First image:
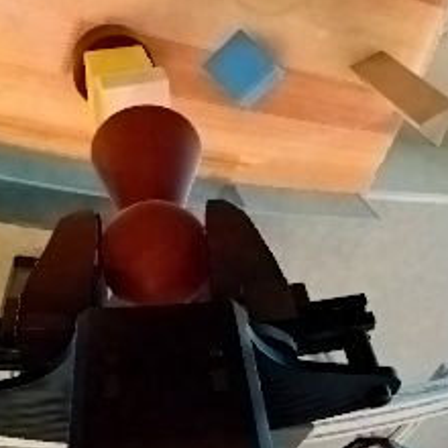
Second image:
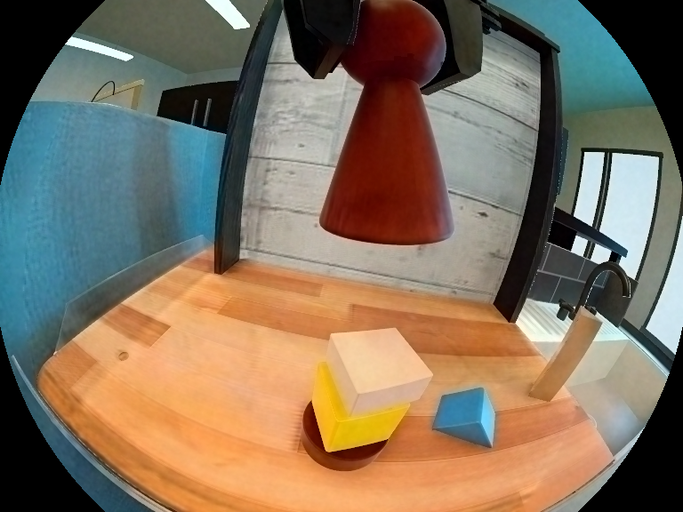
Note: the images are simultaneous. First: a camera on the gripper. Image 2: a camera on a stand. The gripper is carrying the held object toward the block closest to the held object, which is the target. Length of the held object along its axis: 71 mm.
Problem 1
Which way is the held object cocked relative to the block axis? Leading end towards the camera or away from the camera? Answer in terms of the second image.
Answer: Away
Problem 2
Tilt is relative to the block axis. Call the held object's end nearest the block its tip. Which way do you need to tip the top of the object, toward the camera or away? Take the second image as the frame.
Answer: away
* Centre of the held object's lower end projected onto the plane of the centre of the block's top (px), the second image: (358, 339)
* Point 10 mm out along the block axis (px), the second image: (388, 332)
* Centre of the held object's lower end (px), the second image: (386, 225)
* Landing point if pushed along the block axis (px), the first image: (125, 97)
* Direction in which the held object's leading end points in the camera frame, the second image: [-0.01, 0.93, 0.36]
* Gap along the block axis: 42.4 mm
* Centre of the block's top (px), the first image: (138, 113)
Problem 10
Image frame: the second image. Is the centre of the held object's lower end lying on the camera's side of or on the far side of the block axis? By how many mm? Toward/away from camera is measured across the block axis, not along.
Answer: Far side, 4.4 mm
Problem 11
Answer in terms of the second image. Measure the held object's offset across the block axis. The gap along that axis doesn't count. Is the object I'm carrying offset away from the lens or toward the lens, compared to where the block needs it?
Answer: It's offset away from the lens.
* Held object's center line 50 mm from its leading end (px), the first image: (153, 243)
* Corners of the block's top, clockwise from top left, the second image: (329, 332), (395, 326), (435, 374), (357, 393)
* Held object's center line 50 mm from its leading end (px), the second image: (389, 58)
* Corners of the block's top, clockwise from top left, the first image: (101, 89), (169, 79), (172, 136), (108, 147)
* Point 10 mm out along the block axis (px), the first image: (143, 125)
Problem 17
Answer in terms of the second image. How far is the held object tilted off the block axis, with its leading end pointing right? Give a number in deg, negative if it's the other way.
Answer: 9
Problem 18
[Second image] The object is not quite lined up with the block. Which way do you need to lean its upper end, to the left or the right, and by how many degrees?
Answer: To the right, 9°
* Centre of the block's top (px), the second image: (380, 354)
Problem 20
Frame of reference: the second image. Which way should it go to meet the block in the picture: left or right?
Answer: Right
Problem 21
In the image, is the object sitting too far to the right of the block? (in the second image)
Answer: No
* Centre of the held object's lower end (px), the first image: (146, 151)
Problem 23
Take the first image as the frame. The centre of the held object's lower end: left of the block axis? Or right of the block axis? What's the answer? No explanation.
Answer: Left
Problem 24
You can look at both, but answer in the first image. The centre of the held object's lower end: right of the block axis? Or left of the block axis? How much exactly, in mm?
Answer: Left, 2.7 mm
